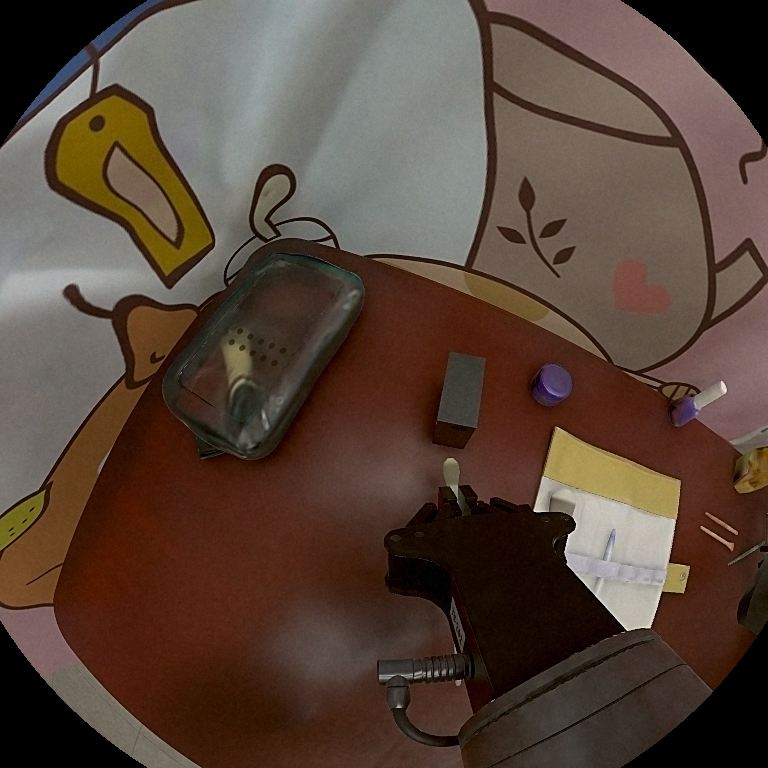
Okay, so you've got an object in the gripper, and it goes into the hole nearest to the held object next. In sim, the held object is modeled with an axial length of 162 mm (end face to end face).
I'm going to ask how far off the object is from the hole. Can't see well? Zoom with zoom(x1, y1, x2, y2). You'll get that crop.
zoom(400, 390, 510, 500)
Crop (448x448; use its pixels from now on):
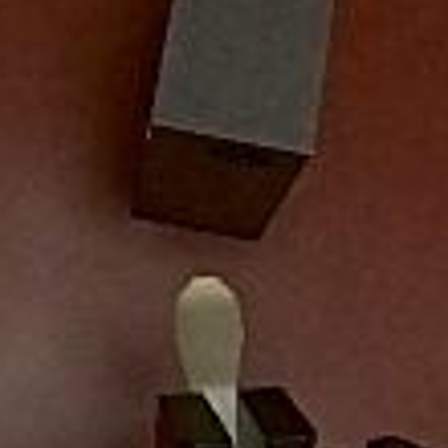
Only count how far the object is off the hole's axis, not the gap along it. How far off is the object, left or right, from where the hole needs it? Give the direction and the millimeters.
1.7 mm left
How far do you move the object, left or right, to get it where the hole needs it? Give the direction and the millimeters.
1.7 mm right
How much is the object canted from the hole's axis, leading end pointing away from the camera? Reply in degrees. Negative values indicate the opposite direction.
-4
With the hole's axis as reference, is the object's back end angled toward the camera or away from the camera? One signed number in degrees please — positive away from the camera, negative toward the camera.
4
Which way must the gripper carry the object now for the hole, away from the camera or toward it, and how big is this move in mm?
Toward the camera, 3.9 mm.
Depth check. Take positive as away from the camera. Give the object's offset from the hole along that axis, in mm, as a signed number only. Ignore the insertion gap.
+3.9
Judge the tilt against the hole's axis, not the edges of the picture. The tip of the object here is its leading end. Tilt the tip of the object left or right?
Right
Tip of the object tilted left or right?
Left
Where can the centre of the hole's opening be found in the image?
(238,155)
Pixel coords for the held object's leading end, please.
(204,279)
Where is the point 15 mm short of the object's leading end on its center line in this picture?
(211,371)
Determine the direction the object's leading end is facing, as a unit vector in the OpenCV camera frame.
[-0.03, -0.92, 0.39]
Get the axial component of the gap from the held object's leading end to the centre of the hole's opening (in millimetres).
20.3
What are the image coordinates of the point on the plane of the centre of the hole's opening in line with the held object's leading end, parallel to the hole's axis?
(226,161)
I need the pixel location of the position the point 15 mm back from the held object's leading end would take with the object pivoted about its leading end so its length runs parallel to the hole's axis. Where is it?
(185,369)
